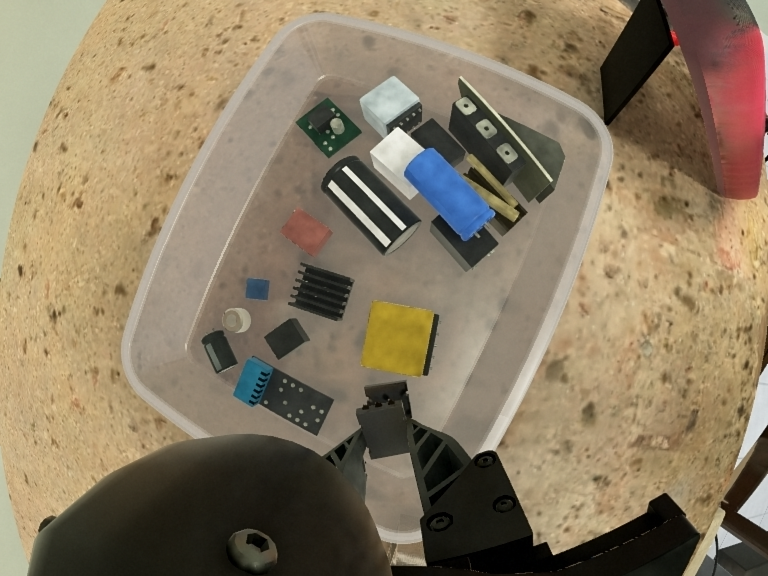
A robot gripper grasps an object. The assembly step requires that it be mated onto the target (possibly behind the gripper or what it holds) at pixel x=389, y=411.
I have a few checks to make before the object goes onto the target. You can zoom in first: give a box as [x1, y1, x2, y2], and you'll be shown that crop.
[320, 360, 470, 510]
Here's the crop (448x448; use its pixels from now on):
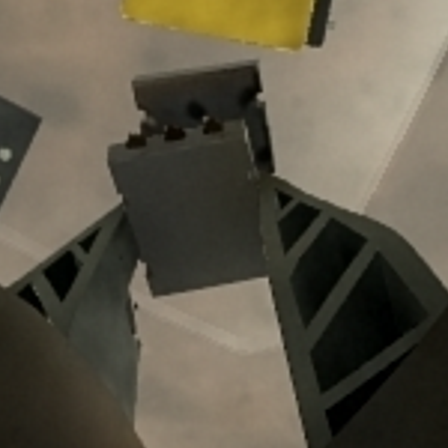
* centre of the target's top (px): [207, 153]
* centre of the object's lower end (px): [196, 202]
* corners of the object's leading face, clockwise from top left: [108, 144], [243, 117], [279, 255], [153, 279]
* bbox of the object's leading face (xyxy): [108, 117, 279, 279]
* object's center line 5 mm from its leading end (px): [196, 221]
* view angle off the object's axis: 35°
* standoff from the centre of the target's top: 0.0086 m
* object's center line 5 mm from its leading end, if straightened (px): [193, 213]
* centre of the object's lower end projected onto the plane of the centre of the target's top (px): [201, 184]

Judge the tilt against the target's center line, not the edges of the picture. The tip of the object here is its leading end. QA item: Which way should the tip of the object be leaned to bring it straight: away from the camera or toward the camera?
The tip should be leaned 14° away from the camera.

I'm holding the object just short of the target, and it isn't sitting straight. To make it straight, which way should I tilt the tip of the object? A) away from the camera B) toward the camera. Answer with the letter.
A

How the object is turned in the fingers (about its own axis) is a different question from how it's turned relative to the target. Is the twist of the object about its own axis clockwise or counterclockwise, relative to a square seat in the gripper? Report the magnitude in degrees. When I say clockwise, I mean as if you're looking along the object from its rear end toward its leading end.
clockwise, 2°

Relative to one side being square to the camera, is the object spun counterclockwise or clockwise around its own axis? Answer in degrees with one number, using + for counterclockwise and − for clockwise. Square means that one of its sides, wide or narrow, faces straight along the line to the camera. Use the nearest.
13

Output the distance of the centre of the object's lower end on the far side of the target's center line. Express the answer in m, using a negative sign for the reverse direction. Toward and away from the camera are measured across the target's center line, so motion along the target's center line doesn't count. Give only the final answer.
0.0053

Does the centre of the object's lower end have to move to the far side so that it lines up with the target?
no

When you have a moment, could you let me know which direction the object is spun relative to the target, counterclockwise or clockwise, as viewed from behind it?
Counterclockwise

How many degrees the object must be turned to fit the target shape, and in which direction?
4° clockwise

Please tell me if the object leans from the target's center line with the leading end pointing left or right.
left

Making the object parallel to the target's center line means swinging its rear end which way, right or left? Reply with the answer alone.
left
